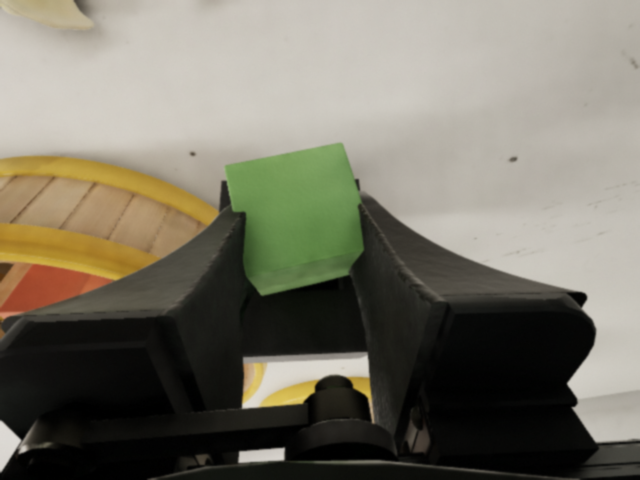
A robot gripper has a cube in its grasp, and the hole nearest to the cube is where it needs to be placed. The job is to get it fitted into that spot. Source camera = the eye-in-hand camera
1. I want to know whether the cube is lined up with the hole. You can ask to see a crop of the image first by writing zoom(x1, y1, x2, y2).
zoom(140, 150, 360, 370)
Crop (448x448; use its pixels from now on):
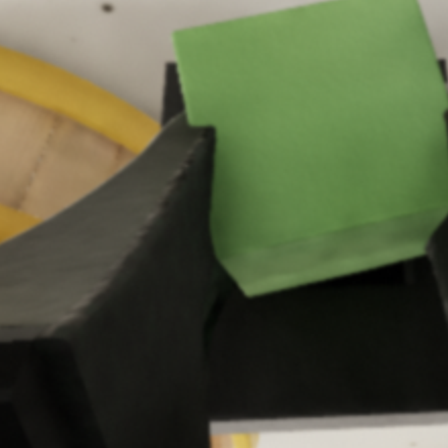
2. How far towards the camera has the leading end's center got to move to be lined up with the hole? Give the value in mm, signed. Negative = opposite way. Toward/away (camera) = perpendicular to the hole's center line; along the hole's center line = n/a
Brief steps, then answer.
Leading end at [322, 185], hole at [304, 188]
Gap along the axis ≈ 1.9 mm
Pushed straight in, it lands at [322, 189]
Its miss has a component of 1.8 px towards the camera
Scale that way ≈ 4.99 px/mm
Offset = 1.8 / 4.99 = 0.4 mm
Answer: -0.4
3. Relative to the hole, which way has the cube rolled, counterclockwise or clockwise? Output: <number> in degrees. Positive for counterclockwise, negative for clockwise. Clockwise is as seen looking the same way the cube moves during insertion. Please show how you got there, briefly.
Across its leading end, its midline runs from [226, 208] to [414, 163]
Matched to the hole, that would run from [224, 188] to [417, 183]
So it's rolled about 13° counterclockwise
Answer: 13
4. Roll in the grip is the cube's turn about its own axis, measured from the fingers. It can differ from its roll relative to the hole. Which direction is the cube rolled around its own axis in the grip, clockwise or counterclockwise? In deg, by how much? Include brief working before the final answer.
Across its leading end, its midline runs from [226, 208] to [414, 163]
Square in the fingers, that would run from [224, 187] to [417, 183]
So it's rolled about 13° counterclockwise
Answer: 13° counterclockwise
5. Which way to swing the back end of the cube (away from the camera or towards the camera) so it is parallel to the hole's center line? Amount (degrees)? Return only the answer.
6° away
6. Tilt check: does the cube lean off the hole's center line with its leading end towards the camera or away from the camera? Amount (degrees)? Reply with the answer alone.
6° away
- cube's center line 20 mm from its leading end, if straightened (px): [320, 135]
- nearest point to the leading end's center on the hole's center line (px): [304, 184]
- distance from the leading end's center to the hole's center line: 3.2 mm
